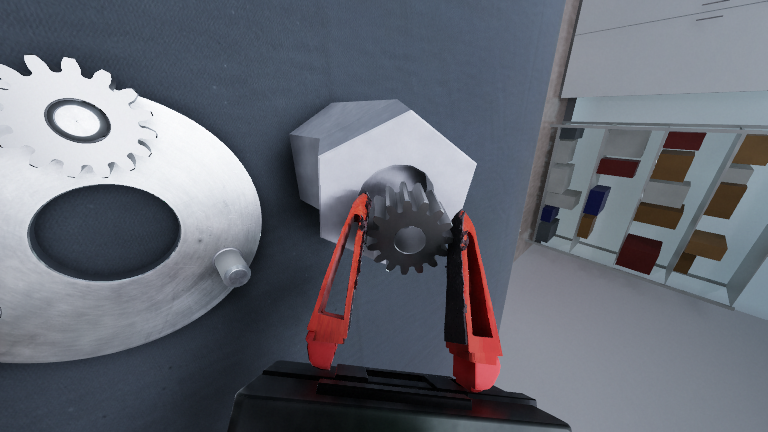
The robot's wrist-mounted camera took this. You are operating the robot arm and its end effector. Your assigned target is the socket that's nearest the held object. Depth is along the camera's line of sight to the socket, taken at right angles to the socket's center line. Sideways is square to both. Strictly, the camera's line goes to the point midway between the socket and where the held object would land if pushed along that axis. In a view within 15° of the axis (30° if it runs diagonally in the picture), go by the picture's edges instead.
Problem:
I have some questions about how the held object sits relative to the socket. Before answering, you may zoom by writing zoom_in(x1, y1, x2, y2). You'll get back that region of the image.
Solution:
zoom_in(330, 130, 470, 270)
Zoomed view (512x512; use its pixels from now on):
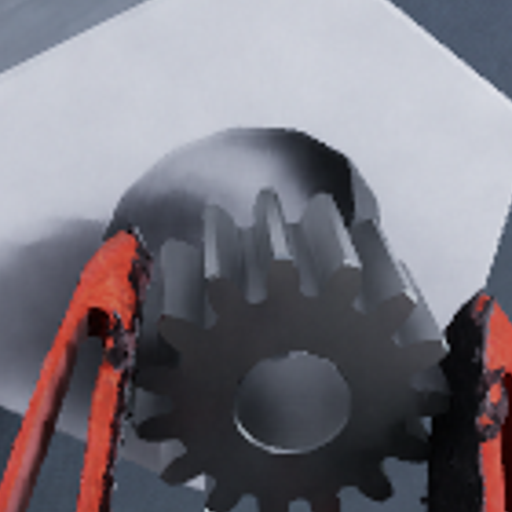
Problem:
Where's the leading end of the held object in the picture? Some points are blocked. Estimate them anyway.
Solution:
(275, 316)
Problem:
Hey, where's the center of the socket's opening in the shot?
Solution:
(243, 263)
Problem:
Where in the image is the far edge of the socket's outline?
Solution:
(289, 365)
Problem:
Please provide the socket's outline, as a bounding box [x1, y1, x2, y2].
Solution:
[98, 127, 382, 379]
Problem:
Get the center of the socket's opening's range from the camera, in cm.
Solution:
14.3 cm
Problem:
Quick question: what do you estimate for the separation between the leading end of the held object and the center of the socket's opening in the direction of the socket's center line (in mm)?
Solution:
4.9 mm
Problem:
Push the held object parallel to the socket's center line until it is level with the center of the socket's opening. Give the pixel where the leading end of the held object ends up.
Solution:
(268, 299)
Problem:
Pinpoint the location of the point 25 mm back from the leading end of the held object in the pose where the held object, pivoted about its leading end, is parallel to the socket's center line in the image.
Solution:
(322, 419)
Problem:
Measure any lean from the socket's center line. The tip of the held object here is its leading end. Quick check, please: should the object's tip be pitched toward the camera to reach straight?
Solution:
Yes
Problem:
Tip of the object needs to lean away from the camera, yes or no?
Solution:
No
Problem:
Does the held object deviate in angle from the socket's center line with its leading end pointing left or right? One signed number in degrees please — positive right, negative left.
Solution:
+6
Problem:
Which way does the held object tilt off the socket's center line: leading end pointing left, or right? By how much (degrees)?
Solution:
Right, 6°
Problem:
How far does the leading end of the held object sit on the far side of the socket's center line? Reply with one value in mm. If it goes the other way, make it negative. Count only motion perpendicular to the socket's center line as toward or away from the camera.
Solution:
+8.3
